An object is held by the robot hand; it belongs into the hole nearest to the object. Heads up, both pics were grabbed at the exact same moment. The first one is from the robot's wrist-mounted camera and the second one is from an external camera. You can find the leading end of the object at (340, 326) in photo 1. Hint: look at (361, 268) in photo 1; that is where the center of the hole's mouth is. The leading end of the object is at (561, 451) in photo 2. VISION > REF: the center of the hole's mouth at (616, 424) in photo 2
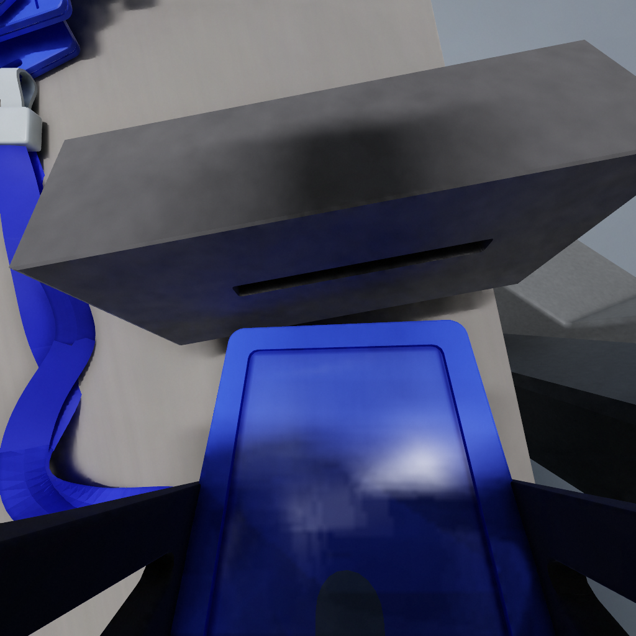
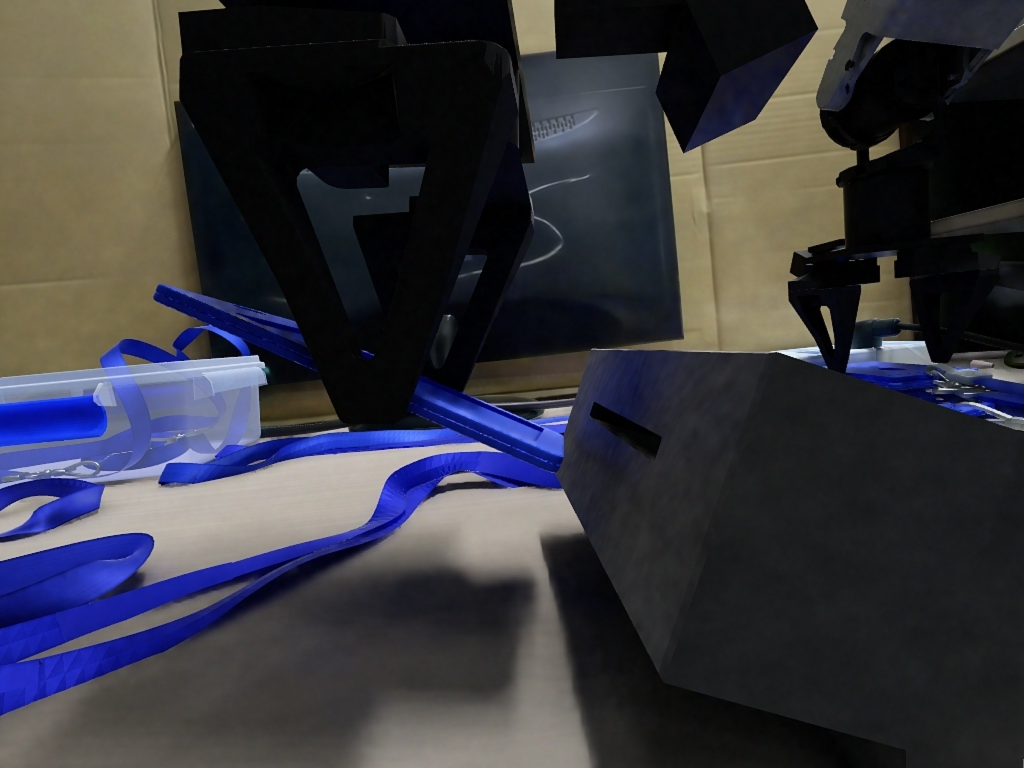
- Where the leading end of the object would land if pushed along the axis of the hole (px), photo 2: (596, 461)
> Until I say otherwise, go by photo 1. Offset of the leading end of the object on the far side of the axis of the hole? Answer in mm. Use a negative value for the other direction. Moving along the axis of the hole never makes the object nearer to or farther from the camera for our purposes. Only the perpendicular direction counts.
11
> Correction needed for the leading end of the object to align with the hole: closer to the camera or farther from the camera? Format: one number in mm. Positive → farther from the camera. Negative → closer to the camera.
-11
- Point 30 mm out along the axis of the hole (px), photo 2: (512, 392)
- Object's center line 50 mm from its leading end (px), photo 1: (347, 545)
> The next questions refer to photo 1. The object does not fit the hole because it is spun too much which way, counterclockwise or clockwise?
counterclockwise
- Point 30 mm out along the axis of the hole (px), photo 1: (392, 379)
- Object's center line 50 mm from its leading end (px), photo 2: (407, 384)
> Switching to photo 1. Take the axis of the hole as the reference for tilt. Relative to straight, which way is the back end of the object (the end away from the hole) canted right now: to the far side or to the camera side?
Camera side
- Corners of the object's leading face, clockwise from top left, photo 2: (564, 435), (564, 457), (557, 475), (560, 447)
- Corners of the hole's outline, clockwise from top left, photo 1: (231, 287), (494, 238), (482, 251), (239, 296)
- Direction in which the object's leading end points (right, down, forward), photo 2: [0.92, 0.39, -0.10]
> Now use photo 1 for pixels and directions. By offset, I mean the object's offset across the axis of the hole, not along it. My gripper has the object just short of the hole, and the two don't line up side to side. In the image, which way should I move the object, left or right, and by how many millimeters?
Right, 10 mm
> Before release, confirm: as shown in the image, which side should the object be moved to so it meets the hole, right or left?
Right
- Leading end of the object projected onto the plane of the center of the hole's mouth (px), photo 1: (333, 296)
